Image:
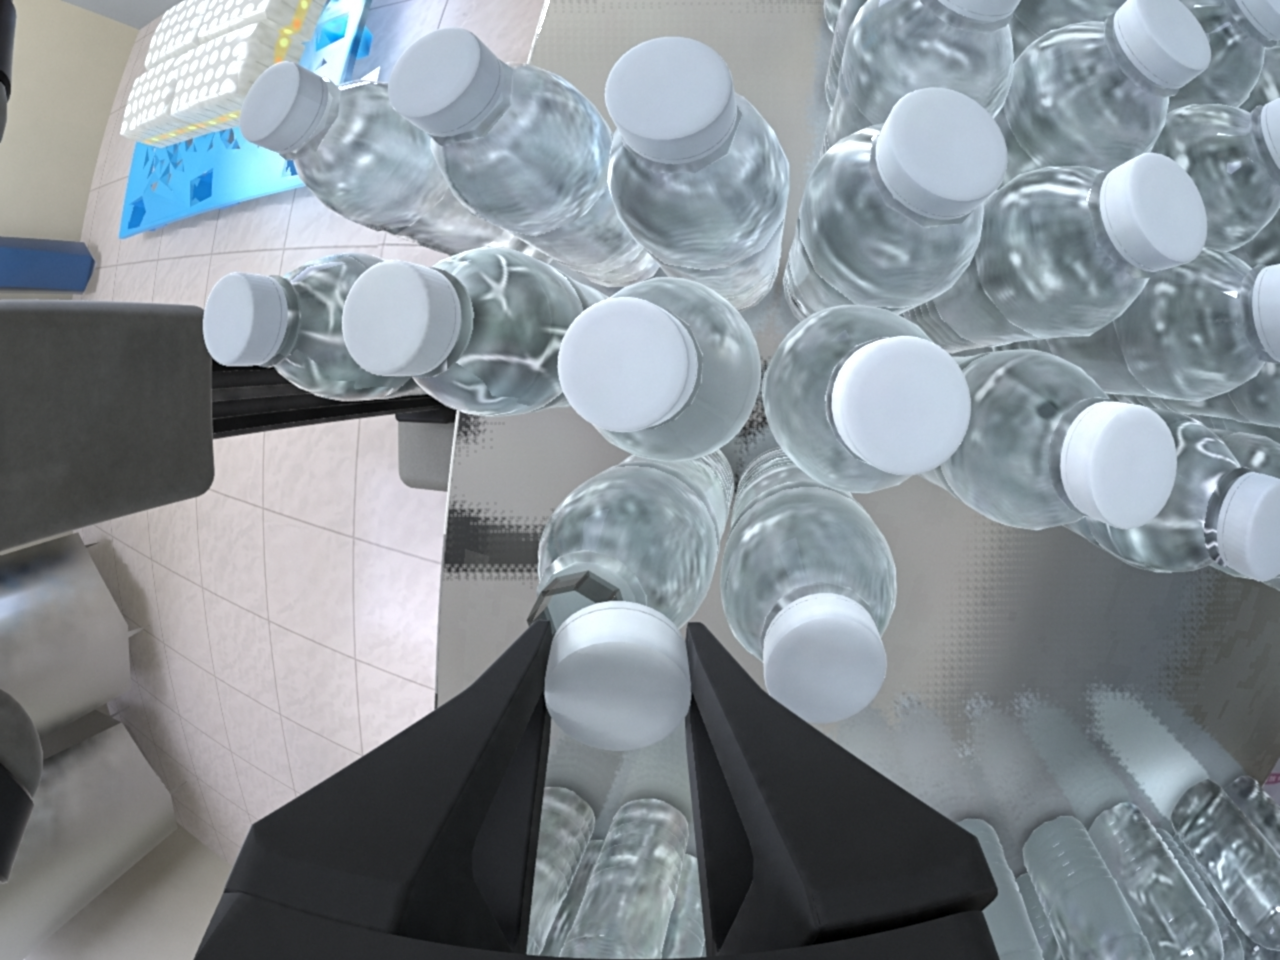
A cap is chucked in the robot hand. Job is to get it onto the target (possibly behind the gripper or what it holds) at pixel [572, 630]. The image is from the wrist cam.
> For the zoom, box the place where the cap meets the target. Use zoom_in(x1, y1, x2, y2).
zoom_in(440, 460, 830, 850)
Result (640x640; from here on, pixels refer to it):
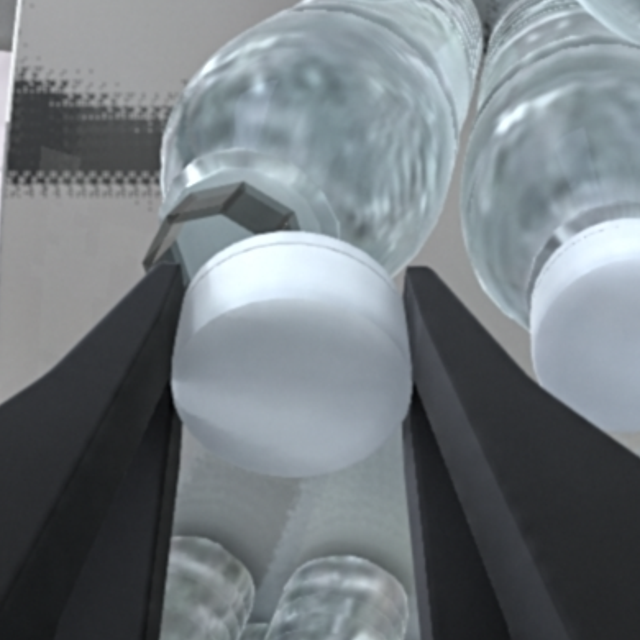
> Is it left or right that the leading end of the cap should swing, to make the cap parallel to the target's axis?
right
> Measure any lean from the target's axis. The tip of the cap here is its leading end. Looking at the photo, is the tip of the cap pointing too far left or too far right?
It's pointing too far left.
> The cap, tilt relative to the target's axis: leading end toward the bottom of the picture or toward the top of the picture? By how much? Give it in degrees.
up, 8 degrees
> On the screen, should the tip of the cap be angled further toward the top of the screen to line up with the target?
No
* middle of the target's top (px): (217, 279)
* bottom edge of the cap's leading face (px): (295, 409)
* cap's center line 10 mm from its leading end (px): (292, 374)
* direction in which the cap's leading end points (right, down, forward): [-0.02, -0.31, 0.95]
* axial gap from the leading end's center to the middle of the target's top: 13.4 mm
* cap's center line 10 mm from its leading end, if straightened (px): (273, 362)
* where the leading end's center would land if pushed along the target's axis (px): (316, 282)
